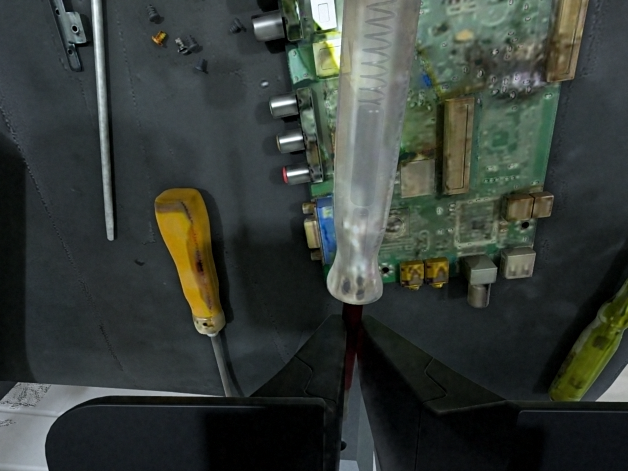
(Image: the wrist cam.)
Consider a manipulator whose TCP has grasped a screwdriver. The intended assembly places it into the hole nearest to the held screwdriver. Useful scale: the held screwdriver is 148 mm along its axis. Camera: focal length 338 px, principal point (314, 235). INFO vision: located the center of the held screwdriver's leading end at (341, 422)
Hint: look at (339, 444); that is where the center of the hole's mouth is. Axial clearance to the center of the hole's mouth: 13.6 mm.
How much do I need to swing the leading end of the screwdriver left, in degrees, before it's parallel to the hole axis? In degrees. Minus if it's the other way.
-11
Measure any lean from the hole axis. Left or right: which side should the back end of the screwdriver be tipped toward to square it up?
Left
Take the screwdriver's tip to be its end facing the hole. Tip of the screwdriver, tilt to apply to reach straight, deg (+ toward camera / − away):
8°
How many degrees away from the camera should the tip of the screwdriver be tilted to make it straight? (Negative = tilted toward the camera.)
-8°
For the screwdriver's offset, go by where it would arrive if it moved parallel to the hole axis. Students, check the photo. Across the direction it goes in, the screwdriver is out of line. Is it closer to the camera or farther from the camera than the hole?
Closer
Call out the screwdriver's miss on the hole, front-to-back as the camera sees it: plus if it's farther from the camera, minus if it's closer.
-1 mm
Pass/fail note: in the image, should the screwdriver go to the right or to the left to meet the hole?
To the left
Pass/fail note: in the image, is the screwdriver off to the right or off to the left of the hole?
Off to the right
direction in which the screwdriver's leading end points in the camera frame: [-0.01, 0.84, 0.54]
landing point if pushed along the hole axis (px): (347, 443)
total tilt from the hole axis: 14°
